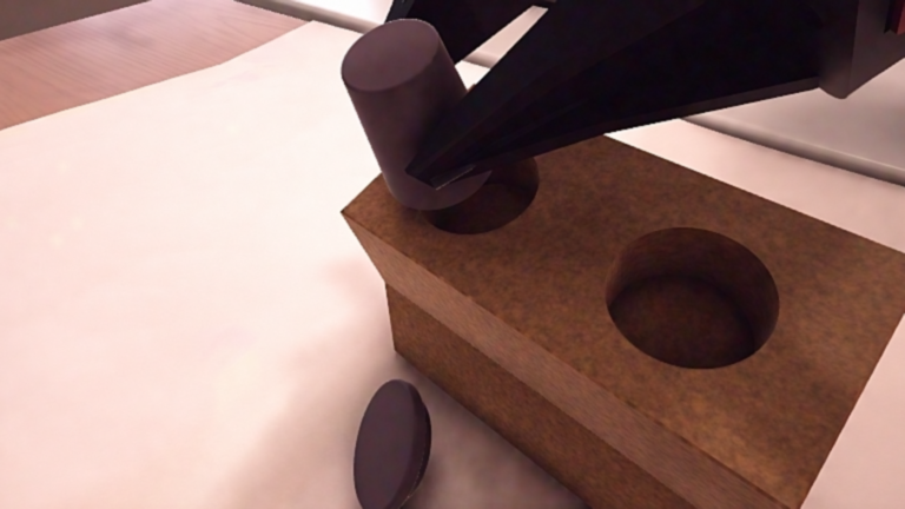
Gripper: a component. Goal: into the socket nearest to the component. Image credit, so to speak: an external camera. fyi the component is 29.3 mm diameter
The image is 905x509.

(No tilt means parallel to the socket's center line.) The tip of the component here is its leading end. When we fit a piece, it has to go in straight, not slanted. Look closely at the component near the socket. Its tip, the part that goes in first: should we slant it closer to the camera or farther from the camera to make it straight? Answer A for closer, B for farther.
A
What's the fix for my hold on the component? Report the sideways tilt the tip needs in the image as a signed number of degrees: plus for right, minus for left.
-4°
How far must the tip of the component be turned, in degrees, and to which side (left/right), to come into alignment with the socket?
4 degrees, left
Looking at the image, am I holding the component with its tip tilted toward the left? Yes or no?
No
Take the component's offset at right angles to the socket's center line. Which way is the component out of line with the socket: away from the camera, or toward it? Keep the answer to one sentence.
It is out of line away from the camera.
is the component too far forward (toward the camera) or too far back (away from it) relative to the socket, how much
too far back, 3.4 mm
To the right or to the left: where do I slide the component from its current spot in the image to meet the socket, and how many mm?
To the right, 7.4 mm
